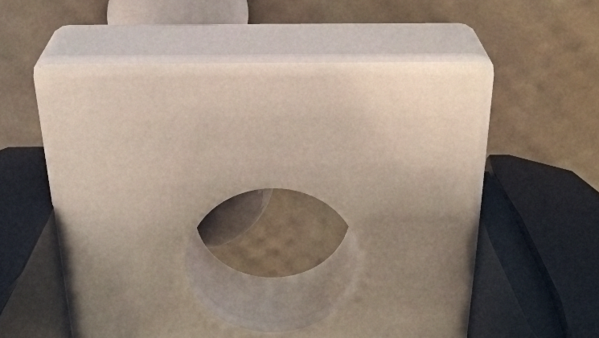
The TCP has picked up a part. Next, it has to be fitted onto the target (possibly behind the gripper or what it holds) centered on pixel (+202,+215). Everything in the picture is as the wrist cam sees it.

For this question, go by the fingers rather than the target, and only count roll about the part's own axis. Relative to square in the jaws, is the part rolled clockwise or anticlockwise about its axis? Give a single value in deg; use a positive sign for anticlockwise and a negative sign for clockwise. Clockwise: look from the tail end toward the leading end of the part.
0.7

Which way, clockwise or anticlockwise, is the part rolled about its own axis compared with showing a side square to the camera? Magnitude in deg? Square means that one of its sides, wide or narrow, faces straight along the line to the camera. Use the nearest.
1.1° anticlockwise

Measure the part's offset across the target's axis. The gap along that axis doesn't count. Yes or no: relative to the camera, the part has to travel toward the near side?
No

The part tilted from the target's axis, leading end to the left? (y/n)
No

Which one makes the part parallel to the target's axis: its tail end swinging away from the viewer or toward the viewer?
Away

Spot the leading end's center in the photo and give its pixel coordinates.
(268, 209)

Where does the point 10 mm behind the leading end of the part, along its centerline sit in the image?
(268, 262)

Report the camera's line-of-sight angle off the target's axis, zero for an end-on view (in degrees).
35.6

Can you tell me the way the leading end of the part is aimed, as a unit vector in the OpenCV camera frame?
[-0.01, -0.44, 0.90]

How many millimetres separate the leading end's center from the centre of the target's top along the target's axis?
5.6 mm

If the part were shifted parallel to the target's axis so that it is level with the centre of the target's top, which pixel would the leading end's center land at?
(262, 181)

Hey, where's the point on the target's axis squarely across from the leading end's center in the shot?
(206, 243)
